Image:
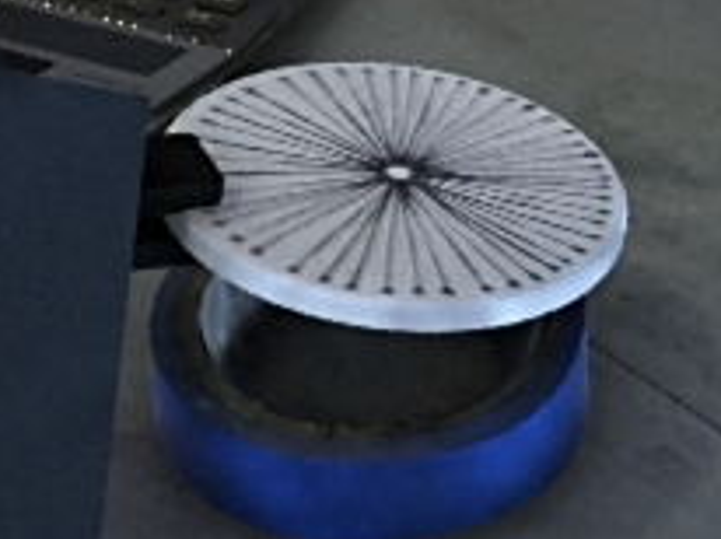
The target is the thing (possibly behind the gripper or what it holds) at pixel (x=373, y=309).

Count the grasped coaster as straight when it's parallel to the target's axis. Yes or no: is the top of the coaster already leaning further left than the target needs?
no
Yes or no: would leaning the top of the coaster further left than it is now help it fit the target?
yes
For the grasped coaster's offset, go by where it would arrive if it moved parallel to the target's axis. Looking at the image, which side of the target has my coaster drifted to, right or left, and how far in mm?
Right, 4.3 mm
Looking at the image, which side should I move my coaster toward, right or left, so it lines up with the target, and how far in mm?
Left, 4.3 mm
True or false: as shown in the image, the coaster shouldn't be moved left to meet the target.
False
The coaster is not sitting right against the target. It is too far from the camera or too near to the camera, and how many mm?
Too far from the camera, by 15.0 mm.
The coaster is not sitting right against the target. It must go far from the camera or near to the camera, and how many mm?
Near to the camera, by 15.0 mm.
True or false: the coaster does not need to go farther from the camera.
True
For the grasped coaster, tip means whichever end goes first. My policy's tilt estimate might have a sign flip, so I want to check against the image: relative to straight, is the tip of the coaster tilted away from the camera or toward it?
The tip is tilted toward the camera.
